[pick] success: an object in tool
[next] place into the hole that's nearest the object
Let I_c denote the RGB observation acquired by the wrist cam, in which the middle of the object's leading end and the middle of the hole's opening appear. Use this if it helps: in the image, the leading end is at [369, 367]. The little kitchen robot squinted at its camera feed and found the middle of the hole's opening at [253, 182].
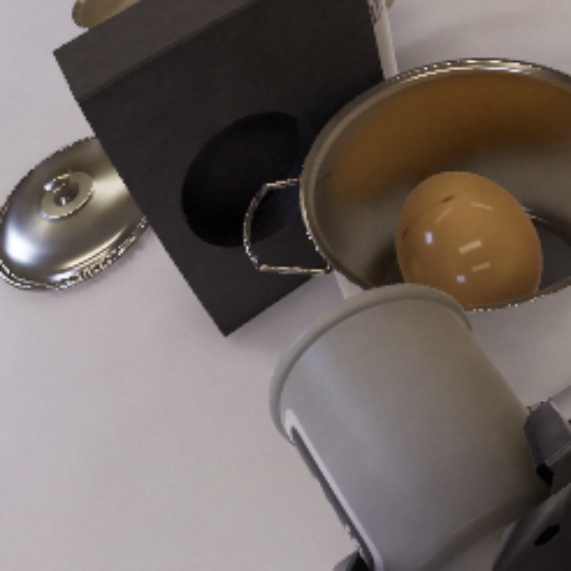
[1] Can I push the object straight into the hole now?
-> Not yet. Swing the object's tail end 6 degrees right and 10 degrees away from the camera, pivoting on its leading end. Shift the object 8.1 mm right and 20.4 mm away from the camera. Then push it straight in.

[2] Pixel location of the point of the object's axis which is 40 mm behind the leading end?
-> [466, 513]

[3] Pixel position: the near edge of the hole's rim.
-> [216, 133]

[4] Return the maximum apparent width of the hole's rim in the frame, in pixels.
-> 157 px

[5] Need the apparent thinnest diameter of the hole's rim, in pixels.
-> 114 px

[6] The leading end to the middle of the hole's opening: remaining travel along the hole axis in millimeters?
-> 86.7 mm

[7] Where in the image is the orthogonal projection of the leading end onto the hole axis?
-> [424, 375]

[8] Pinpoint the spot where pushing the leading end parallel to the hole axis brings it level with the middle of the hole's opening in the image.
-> [201, 160]
